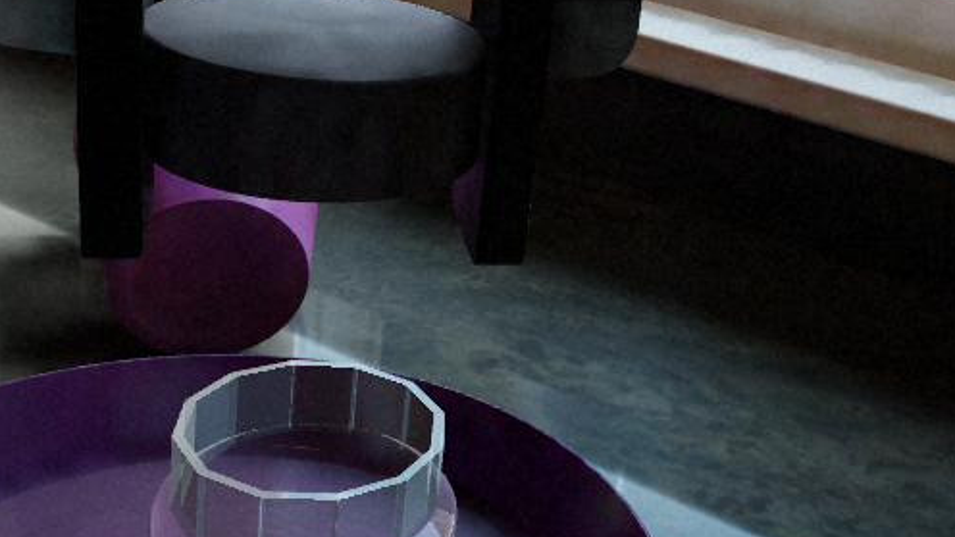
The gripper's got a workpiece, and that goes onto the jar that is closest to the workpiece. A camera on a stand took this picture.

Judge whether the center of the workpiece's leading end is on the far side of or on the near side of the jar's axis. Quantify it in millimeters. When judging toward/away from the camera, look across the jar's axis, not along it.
3 mm to the far side
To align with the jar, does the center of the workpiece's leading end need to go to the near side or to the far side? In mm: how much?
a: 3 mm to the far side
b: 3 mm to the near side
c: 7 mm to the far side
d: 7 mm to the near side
b
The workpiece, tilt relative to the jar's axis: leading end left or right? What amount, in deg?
1° right
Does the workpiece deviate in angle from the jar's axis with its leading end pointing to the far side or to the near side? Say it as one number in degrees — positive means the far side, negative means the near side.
1
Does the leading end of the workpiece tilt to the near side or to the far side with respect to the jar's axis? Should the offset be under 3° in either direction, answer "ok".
ok
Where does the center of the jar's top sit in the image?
[314, 424]
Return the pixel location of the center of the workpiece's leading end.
[314, 138]
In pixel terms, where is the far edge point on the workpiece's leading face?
[318, 87]
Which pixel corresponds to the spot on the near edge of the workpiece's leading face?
[308, 203]
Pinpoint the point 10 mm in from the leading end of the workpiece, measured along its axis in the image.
[317, 66]
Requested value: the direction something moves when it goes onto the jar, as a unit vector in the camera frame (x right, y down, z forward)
[-0.15, 0.93, 0.32]
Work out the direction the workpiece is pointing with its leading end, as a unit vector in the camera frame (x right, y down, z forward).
[-0.15, 0.92, 0.35]
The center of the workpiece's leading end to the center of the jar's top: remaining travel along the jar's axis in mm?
42 mm
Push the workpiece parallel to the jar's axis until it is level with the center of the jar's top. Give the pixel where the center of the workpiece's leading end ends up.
[297, 414]
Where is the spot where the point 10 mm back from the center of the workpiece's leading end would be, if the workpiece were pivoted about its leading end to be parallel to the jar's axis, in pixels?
[318, 65]
